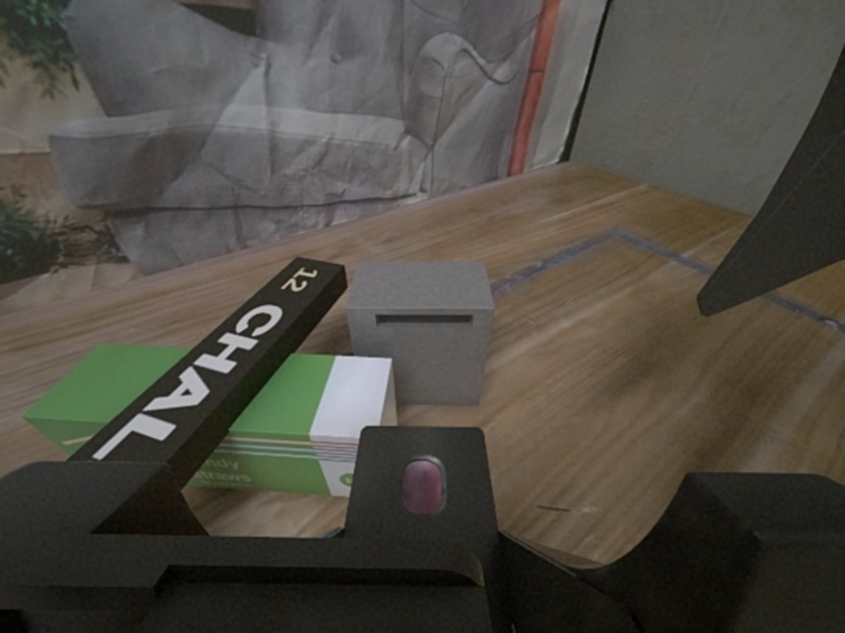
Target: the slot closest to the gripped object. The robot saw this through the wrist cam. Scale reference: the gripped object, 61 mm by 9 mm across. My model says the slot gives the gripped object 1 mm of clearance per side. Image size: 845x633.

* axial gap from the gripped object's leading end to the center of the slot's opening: 74.5 mm
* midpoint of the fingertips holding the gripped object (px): (418, 538)
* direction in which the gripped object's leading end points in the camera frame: [0.01, -0.60, 0.80]
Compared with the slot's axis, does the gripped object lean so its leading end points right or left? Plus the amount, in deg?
0.2° left
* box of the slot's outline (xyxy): [375, 314, 473, 327]
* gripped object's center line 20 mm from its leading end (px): (421, 468)
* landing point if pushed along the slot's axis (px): (423, 331)
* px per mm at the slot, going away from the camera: 1.2
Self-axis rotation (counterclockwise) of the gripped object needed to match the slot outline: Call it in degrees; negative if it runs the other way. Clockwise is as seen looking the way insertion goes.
0.8
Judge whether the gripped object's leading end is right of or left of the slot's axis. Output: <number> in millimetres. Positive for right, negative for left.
-0.2
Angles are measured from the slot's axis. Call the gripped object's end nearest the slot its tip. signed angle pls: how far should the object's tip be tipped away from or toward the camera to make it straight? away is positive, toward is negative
-3.4°
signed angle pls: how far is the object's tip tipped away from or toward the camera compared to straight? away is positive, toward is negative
+3.4°
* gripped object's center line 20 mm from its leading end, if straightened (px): (421, 469)
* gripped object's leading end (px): (422, 431)
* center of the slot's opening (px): (424, 321)
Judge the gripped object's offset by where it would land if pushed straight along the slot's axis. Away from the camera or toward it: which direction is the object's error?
Away from the camera.
